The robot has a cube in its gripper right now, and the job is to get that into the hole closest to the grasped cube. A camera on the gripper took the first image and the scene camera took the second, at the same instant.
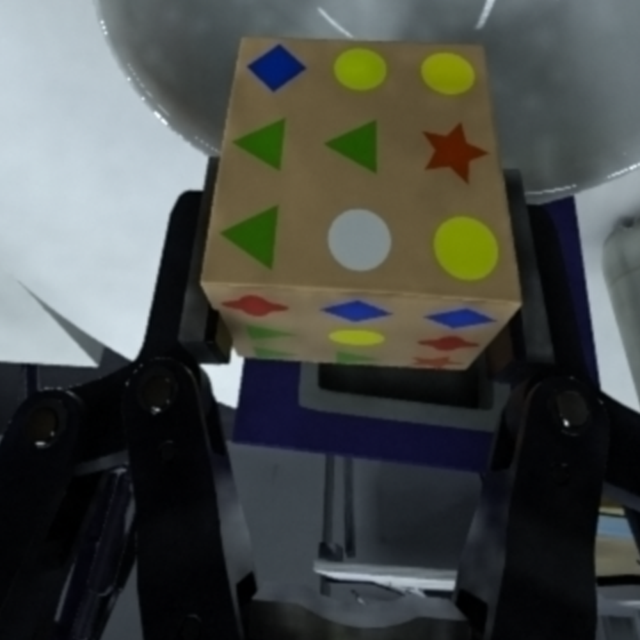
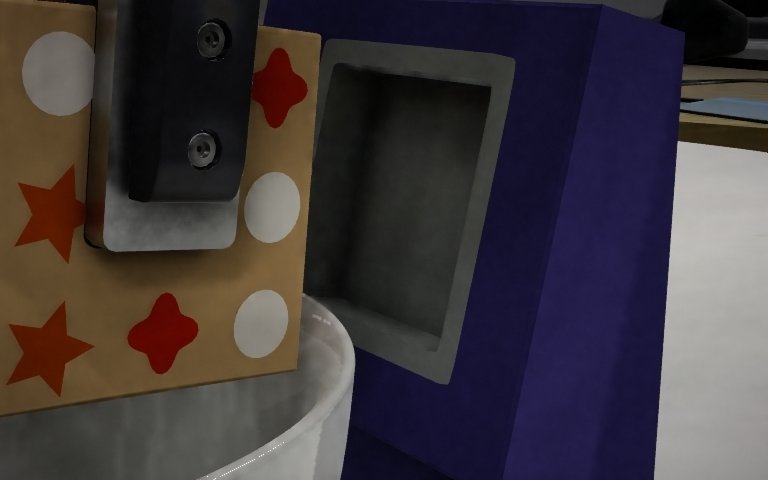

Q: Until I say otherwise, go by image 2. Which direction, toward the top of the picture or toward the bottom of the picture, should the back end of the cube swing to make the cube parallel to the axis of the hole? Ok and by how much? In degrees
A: 7° up

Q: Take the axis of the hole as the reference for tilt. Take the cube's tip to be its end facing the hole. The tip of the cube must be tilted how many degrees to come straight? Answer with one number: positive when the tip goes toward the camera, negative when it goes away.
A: +8°

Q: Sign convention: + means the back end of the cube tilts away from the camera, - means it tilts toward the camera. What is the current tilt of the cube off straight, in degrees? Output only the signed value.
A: -8

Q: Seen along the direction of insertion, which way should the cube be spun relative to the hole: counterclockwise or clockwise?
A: It should be spun clockwise.

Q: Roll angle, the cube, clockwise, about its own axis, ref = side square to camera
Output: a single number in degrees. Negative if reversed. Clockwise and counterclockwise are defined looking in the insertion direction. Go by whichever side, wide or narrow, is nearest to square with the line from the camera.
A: 7

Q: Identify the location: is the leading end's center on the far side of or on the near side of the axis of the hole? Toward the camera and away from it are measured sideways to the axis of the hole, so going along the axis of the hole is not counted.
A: Near side
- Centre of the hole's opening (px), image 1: [407, 303]
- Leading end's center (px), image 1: [352, 250]
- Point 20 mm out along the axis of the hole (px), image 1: [421, 293]
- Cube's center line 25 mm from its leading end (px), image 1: [354, 210]
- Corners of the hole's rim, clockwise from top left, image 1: [330, 209], [485, 229], [495, 411], [316, 389]
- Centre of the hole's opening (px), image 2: [381, 197]
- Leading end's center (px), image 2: [213, 185]
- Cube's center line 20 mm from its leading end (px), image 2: [114, 187]
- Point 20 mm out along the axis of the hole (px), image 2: [309, 186]
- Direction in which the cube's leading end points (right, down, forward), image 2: [0.70, -0.05, 0.72]
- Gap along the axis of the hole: 5.97 cm
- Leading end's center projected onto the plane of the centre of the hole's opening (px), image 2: [462, 221]
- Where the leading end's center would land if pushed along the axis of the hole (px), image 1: [326, 291]
